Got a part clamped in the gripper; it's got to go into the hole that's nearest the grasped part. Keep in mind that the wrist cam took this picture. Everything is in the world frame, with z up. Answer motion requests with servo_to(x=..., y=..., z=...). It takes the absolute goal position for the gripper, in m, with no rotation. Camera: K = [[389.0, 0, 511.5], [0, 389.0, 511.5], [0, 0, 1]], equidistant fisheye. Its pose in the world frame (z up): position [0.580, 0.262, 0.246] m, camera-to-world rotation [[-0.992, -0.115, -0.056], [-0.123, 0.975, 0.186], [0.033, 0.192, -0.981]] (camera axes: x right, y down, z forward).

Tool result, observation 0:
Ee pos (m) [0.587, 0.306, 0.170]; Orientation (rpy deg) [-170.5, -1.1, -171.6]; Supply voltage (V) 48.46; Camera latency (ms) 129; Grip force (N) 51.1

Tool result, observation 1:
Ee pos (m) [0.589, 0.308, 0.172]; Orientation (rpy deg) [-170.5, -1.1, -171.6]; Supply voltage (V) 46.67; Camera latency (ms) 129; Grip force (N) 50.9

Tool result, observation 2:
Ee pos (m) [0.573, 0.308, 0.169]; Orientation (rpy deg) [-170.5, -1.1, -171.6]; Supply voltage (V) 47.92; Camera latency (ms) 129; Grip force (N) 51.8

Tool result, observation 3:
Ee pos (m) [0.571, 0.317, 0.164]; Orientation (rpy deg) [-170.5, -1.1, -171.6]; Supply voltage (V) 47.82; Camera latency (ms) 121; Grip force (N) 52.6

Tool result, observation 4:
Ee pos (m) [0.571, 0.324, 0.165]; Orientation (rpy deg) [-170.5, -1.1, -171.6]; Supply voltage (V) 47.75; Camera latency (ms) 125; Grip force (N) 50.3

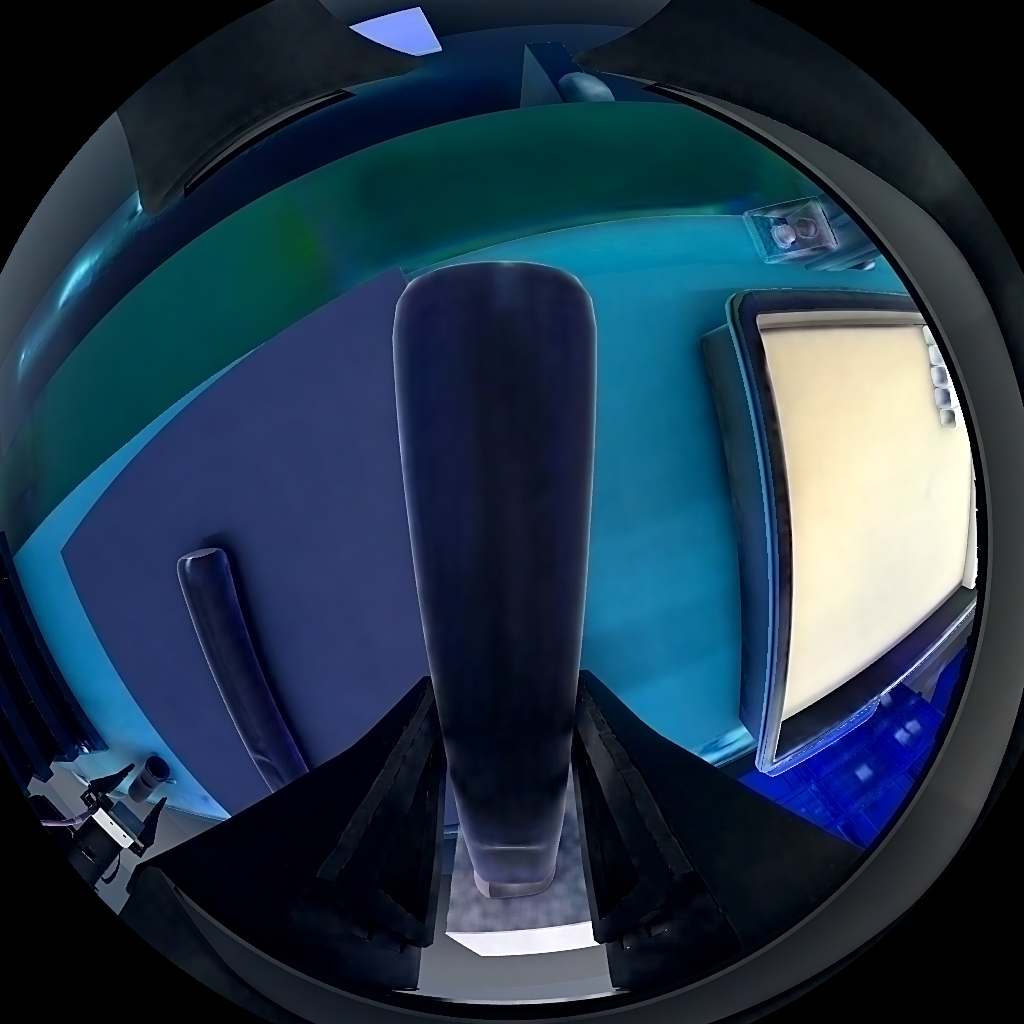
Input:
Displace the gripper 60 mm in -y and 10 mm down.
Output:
servo_to(x=0.571, y=0.264, z=0.155)
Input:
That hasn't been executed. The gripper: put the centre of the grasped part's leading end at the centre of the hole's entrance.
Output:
servo_to(x=0.570, y=0.330, z=0.168)
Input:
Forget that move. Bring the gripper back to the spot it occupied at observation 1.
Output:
servo_to(x=0.589, y=0.308, z=0.172)
